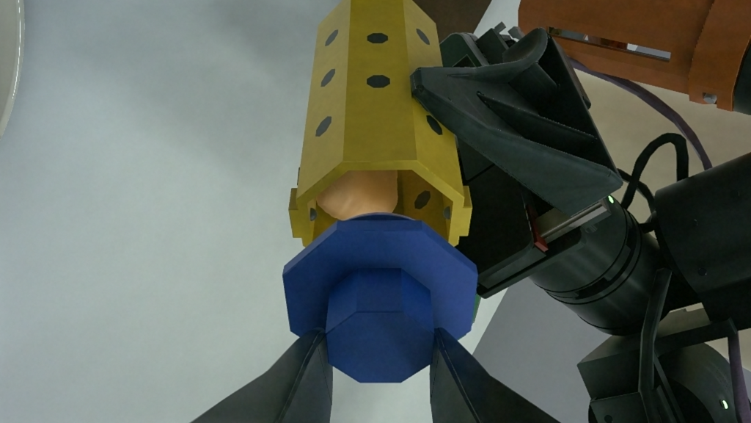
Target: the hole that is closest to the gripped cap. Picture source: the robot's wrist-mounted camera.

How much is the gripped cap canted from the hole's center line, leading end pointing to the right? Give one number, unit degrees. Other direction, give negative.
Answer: 1
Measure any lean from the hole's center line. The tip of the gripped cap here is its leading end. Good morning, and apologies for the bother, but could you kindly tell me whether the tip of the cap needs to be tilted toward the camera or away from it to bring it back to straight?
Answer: Toward
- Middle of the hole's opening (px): (380, 223)
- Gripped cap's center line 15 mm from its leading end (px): (380, 305)
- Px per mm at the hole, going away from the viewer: 2.4
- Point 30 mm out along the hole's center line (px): (381, 310)
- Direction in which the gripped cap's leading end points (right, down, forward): [0.01, -0.59, 0.81]
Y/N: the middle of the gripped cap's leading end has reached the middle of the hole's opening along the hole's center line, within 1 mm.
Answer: No
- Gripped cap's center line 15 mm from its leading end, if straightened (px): (381, 311)
